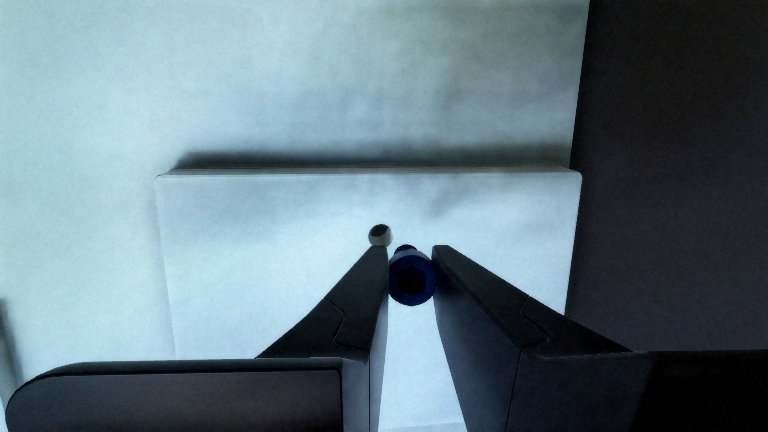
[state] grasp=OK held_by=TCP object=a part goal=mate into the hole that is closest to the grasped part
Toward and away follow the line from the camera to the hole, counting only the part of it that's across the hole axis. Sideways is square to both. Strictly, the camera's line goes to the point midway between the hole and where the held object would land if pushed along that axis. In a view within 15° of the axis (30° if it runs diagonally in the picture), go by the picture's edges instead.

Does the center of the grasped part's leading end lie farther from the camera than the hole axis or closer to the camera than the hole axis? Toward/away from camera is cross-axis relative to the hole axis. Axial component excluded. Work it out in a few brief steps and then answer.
Leading end at [406, 257], hole at [381, 236]
Gap along the axis ≈ 20.7 mm
Pushed straight in, it lands at [396, 237]
Its miss has a component of 7.0 px farther from the camera
Scale that way ≈ 2.63 px/mm
Offset = 7.0 / 2.63 = 2.7 mm
Final answer: Farther

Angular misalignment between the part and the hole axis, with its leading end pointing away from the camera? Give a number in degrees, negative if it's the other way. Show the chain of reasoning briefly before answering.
If it were straight, the part would be seen about 23° from end-on
It's seen about 12° from end-on
Its tail end leans 23 - 12 = 11° closer to the camera, so its leading end points farther from the camera
Final answer: +11

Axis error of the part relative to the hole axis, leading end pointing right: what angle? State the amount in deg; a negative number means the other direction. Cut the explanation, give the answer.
+4

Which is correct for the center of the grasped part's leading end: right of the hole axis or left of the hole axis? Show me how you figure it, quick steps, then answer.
Leading end at [406, 257], hole at [381, 236]
Gap along the axis ≈ 20.7 mm
Pushed straight in, it lands at [396, 237]
Its miss has a component of 13.3 px right
Scale that way ≈ 2.78 px/mm
Offset = 13.3 / 2.78 = 4.8 mm
Final answer: Right
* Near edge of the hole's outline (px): [376, 225]
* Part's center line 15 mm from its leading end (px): [408, 268]
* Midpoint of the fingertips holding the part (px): [404, 263]
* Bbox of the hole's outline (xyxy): [368, 224, 393, 248]
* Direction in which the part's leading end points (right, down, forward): [0.01, -0.11, 0.99]
